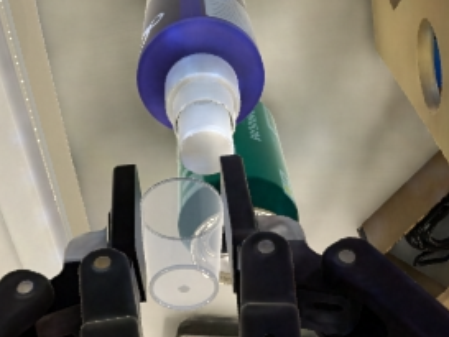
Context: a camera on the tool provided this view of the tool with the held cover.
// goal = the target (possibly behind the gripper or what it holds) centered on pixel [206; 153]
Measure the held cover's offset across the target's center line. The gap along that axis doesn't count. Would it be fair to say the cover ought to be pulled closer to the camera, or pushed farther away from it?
pulled

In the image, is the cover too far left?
Yes

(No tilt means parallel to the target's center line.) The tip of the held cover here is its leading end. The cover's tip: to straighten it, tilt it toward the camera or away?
Away, by 4°.

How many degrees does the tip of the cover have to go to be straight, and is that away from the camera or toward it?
4°, away from the camera
